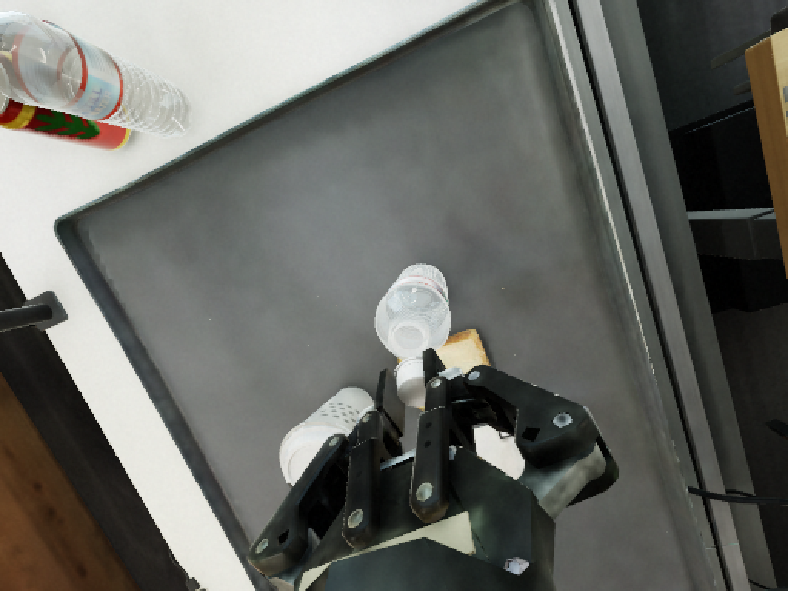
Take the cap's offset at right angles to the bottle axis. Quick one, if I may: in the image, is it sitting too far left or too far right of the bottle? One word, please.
right

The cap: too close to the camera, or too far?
Too far

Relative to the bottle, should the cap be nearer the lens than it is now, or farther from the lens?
Nearer

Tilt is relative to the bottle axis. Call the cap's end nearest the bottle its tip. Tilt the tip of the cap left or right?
Right

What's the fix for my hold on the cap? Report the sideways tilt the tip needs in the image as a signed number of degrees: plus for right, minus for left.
11.0°

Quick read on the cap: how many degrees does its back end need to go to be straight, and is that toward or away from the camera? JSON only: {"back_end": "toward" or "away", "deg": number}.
{"back_end": "toward", "deg": 15.9}

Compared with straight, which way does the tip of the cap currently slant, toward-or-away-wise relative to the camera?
Toward the camera
